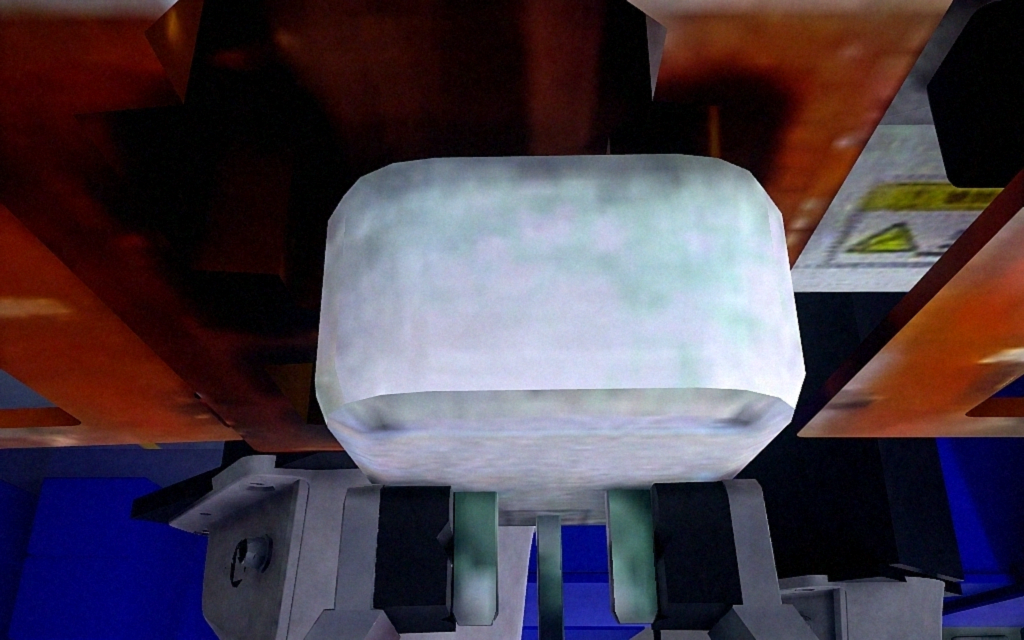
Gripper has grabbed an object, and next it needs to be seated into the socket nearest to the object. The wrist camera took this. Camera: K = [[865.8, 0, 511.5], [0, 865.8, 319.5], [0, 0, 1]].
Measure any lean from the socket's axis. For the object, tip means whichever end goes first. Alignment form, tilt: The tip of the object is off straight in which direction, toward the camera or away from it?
The tip is off straight by 2° toward the camera.
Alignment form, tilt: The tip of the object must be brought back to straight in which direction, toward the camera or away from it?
The tip must be brought back 2° away from the camera.
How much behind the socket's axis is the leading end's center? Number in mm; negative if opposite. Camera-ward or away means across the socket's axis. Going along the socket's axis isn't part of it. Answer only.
3.8
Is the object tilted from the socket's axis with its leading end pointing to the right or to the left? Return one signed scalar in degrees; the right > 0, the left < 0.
-1
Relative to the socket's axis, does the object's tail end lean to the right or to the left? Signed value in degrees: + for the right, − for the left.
1
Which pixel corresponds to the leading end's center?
(547, 285)
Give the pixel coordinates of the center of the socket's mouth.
(435, 203)
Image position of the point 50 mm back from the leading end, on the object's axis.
(556, 629)
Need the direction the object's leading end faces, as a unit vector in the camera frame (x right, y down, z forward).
[-0.01, -0.92, 0.39]
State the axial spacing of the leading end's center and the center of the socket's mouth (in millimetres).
12.2 mm
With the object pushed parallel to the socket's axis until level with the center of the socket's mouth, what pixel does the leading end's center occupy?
(546, 217)
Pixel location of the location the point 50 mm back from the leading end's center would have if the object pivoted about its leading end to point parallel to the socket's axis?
(552, 628)
